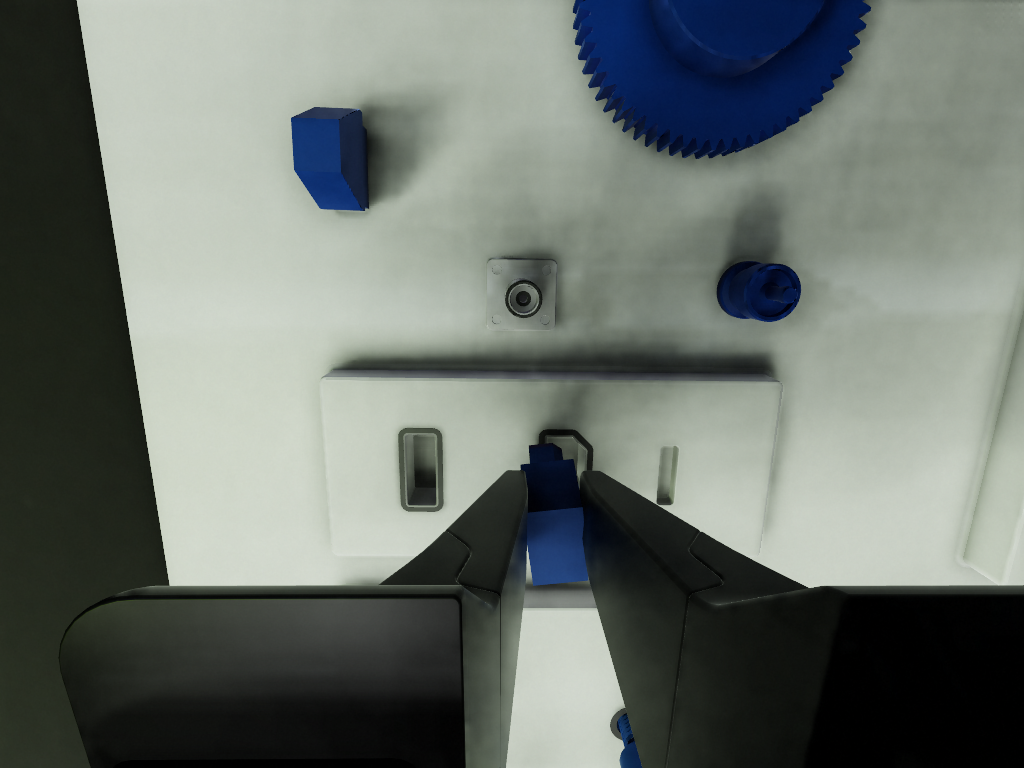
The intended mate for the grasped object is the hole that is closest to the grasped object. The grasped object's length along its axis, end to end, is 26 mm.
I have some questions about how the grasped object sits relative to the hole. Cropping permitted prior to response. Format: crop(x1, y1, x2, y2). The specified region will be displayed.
crop(470, 360, 640, 530)
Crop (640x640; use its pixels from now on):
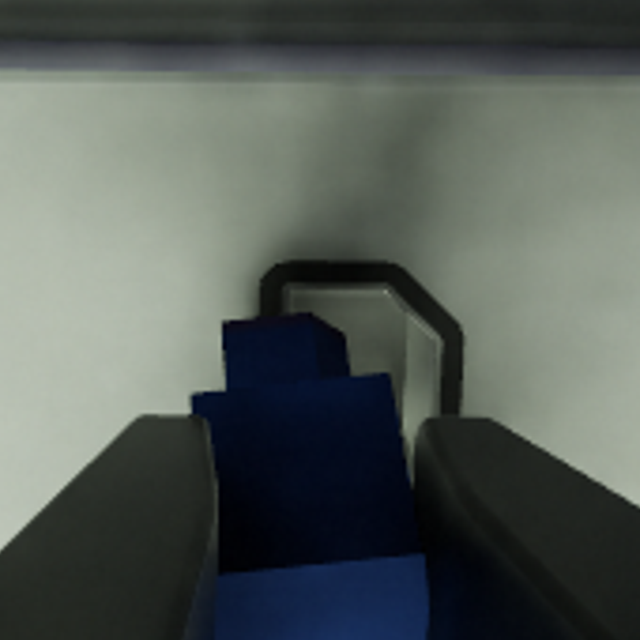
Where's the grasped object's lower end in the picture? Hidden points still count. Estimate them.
(292, 415)
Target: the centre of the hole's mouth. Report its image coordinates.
(354, 415)
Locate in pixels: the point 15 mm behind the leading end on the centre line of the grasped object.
(310, 569)
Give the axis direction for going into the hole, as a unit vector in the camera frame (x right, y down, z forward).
[-0.02, -0.23, 0.97]
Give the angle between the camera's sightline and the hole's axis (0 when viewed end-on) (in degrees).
24
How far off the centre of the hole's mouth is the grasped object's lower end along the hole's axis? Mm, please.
2.6 mm
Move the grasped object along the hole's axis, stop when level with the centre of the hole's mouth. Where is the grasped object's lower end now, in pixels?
(289, 400)
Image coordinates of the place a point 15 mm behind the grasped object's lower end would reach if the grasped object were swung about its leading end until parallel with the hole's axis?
(314, 514)
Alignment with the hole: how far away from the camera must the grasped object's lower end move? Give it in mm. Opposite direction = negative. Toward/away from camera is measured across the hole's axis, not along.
2.2
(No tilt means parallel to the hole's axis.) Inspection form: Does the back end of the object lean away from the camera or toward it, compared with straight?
The back end leans 14° away from the camera.
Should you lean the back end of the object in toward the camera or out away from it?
toward
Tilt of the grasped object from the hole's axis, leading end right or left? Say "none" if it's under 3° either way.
Right
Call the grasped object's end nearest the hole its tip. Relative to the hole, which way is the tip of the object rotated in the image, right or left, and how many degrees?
Right, 4 degrees
